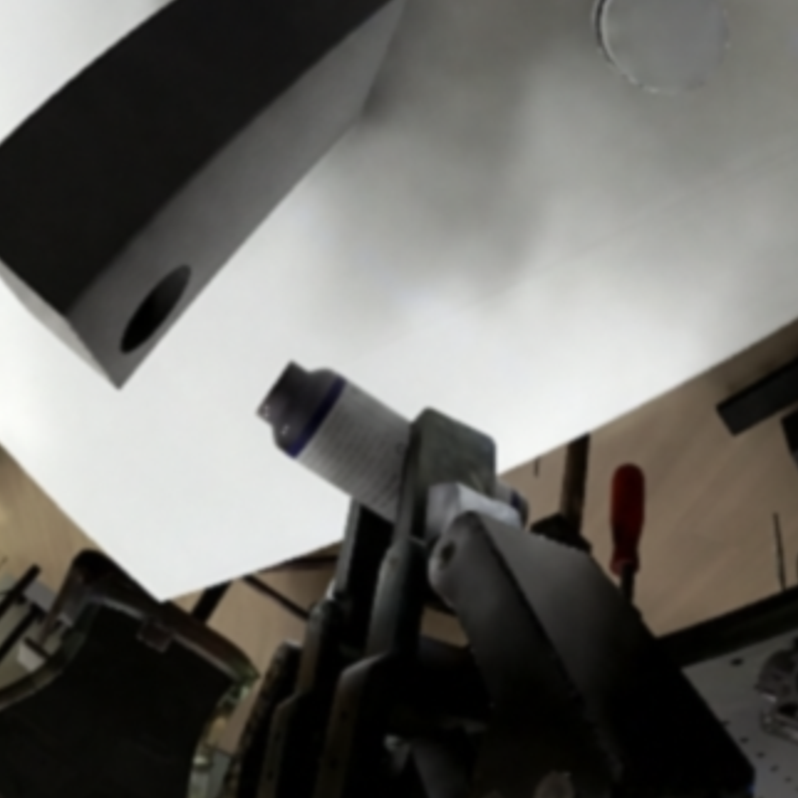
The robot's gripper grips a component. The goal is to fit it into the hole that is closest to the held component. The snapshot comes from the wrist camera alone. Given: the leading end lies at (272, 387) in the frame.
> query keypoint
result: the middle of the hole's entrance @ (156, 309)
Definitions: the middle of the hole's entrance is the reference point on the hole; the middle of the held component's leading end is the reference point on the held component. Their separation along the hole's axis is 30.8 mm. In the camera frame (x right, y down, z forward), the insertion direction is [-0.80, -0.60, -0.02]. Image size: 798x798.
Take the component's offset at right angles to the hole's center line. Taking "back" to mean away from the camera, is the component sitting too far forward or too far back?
too far back

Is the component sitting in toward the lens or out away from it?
out

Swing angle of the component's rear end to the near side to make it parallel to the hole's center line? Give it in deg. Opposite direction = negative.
2

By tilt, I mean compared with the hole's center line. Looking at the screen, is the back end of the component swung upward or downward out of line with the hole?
upward

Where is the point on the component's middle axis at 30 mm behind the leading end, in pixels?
(375, 455)

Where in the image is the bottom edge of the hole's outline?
(123, 353)

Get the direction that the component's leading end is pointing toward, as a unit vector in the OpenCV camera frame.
[-0.82, -0.57, -0.06]

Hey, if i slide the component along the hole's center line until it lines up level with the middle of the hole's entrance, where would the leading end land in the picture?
(173, 310)

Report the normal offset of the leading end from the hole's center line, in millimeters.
13.8 mm
